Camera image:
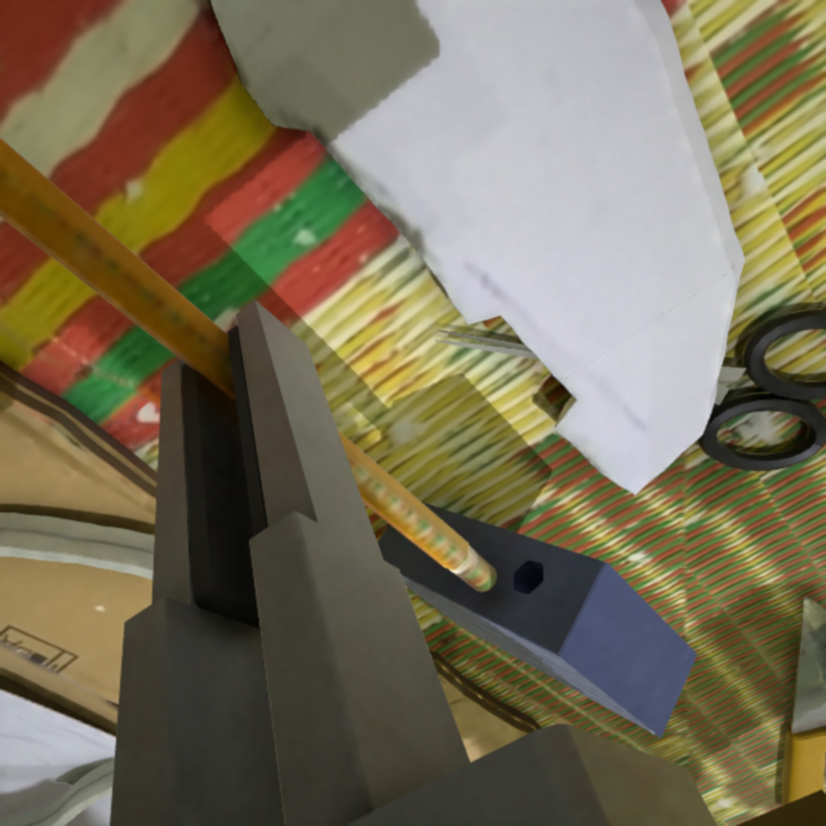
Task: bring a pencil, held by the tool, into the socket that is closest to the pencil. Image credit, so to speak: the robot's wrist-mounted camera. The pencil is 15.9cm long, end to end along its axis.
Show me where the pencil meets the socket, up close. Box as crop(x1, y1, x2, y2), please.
crop(390, 510, 560, 680)
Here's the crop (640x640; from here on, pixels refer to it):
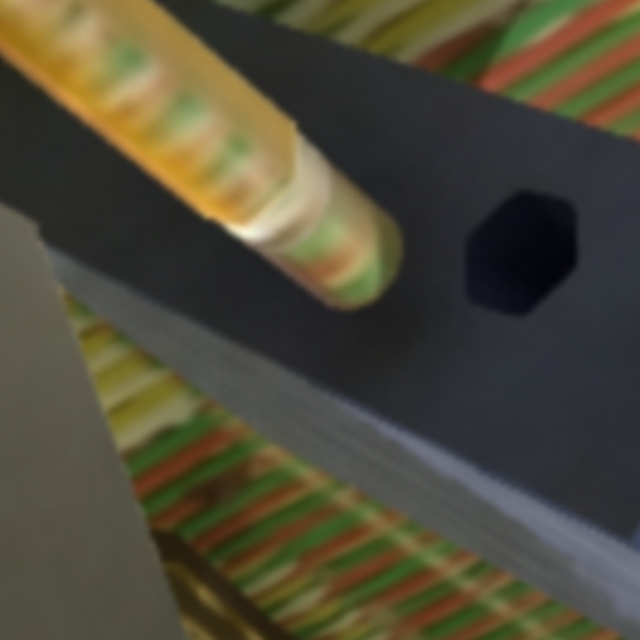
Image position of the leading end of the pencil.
(363, 264)
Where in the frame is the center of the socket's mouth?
(520, 252)
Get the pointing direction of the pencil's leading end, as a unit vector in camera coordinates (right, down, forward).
[0.58, 0.57, 0.58]
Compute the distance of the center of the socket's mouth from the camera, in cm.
15.8 cm
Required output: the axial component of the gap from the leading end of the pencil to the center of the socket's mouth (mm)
3.5
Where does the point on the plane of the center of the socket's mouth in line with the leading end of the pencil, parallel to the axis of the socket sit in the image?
(394, 289)
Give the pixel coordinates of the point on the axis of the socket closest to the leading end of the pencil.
(490, 225)
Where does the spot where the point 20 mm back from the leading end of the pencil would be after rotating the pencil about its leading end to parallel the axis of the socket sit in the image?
(174, 108)
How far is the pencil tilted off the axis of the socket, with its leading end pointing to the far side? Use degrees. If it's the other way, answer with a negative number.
+6
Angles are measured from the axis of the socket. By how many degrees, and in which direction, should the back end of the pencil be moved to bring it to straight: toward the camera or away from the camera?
6°, away from the camera
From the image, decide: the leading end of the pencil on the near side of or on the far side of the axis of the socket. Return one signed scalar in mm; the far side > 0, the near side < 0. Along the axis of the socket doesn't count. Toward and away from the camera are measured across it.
+6.4
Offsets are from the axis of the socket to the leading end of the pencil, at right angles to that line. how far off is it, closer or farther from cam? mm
farther, 6.4 mm
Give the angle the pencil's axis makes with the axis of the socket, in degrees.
6
